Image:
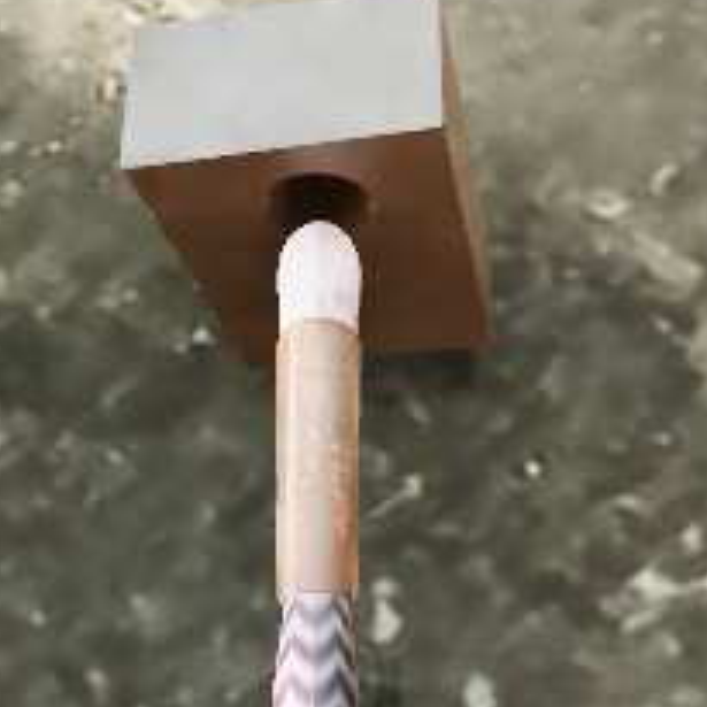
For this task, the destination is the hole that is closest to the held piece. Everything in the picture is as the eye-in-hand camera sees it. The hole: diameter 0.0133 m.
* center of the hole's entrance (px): x=317, y=207
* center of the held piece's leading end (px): x=320, y=228
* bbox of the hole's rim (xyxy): [261, 173, 373, 238]
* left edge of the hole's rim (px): x=260, y=206
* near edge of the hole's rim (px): x=318, y=172
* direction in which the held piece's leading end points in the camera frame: [-0.01, -0.86, 0.51]
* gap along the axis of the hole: 2.9 mm
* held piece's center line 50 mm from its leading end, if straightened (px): x=312, y=648
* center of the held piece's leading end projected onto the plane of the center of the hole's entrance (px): x=320, y=208
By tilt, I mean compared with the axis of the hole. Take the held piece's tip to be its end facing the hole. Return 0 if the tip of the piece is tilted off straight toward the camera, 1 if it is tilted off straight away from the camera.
1
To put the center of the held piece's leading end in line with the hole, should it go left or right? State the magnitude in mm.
left, 0.3 mm
